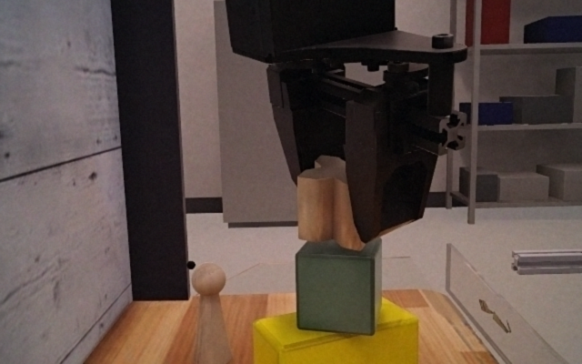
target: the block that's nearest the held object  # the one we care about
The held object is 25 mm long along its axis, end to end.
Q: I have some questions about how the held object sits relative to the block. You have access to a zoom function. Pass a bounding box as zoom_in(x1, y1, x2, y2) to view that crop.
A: zoom_in(270, 150, 420, 300)
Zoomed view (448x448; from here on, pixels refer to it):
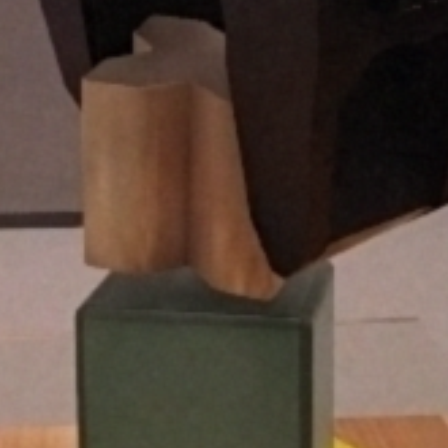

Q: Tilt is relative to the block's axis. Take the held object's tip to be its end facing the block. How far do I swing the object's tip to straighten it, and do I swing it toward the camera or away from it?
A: 14°, toward the camera

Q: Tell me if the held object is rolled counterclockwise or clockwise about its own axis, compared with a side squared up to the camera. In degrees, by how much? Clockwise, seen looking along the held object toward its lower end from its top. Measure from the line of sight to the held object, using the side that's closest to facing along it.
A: Clockwise, 18°

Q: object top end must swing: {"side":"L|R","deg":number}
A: {"side":"L","deg":2}

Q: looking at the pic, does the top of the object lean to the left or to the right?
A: right

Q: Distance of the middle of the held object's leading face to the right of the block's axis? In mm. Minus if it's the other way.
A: 0

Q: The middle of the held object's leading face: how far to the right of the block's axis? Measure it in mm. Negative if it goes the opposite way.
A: 0

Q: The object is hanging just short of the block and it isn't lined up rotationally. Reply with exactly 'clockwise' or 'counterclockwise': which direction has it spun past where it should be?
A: clockwise

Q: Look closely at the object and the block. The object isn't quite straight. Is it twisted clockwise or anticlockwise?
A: clockwise
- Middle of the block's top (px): (210, 280)
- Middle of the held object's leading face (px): (207, 240)
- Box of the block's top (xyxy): [71, 246, 334, 320]
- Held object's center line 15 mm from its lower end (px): (210, 132)
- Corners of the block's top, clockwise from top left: (124, 246), (334, 255), (312, 320), (71, 307)
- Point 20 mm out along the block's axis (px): (208, 126)
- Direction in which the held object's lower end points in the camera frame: [0.02, 0.92, 0.39]
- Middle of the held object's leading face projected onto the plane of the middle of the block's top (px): (208, 280)
